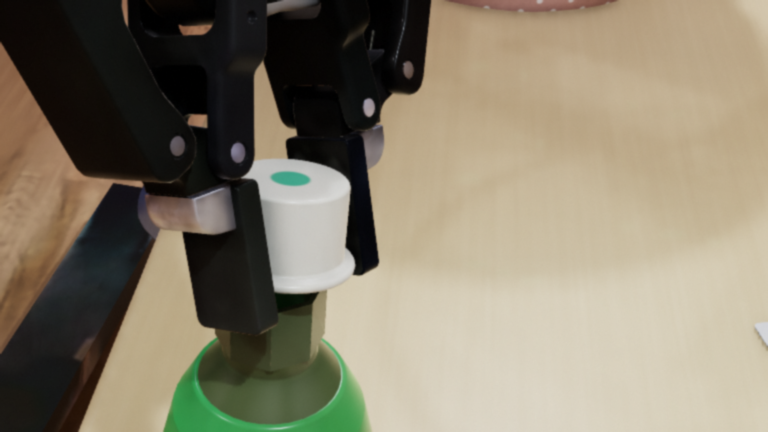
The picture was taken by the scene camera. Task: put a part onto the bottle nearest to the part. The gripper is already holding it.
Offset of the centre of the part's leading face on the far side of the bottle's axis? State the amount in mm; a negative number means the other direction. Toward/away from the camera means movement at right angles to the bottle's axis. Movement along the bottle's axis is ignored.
-2

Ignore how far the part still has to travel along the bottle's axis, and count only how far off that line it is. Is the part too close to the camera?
Yes.

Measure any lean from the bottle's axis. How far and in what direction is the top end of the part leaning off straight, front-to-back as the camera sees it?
14° away from the camera

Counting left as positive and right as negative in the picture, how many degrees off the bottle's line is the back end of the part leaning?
-3°

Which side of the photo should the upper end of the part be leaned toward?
The left.
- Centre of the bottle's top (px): (271,277)
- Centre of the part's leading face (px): (284,263)
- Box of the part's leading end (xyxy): [213, 235, 353, 295]
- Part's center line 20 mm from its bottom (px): (289,191)
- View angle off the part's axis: 65 degrees
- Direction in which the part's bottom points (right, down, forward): [-0.10, 0.92, 0.38]
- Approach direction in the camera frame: [-0.07, 0.80, 0.59]
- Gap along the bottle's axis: 7 mm
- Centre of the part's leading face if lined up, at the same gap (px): (271,257)
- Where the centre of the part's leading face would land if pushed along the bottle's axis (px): (283,283)
